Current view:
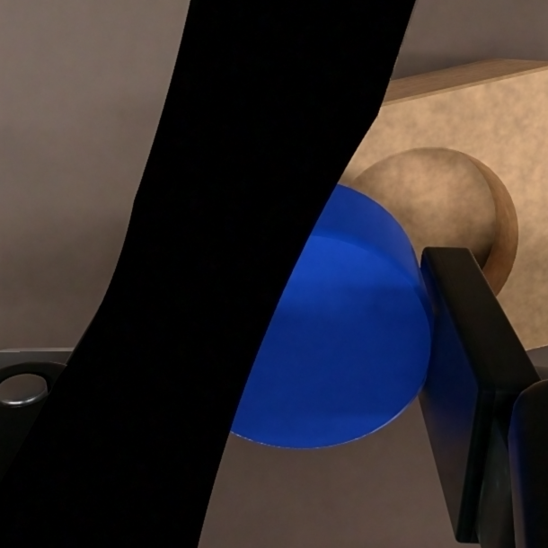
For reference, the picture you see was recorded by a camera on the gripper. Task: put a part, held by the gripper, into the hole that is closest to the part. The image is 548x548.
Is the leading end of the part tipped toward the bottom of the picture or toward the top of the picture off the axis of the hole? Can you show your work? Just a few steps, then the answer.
Leading end at (300, 289)
10 mm back along its center line: (300, 324)
If it were straight, that would be at (311, 313)
The difference has a component of 10.5 px toward the bottom of the picture
At about 6.23 px/mm, that's 10.5 / 6.23 = 1.7 mm
Its tail end leans asin(1.7 / 10) = 10° that way, so its leading end points toward the top of the picture
Final answer: up

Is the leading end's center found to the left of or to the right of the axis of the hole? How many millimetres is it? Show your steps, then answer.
Leading end at (300, 289), hole at (421, 249)
Gap along the axis ≈ 17.6 mm
Pushed straight in, it lands at (286, 256)
Its miss has a component of 134.8 px to the left
Scale that way ≈ 5.19 px/mm
Offset = 134.8 / 5.19 = 26.0 mm
Final answer: left, 26.0 mm

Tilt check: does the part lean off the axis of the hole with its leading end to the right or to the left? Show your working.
Leading end at (300, 289)
10 mm back along its center line: (300, 324)
If it were straight, that would be at (311, 313)
The difference has a component of 10.6 px to the left
At about 6.71 px/mm, that's 10.6 / 6.71 = 1.6 mm
Its tail end leans asin(1.6 / 10) = 9° that way, so its leading end points to the right
Final answer: right

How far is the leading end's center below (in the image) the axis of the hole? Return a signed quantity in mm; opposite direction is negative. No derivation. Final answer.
0.4
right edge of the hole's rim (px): (517, 245)
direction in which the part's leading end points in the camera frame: [0.03, -0.49, 0.87]
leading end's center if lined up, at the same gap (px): (455, 280)
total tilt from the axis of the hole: 13 deg
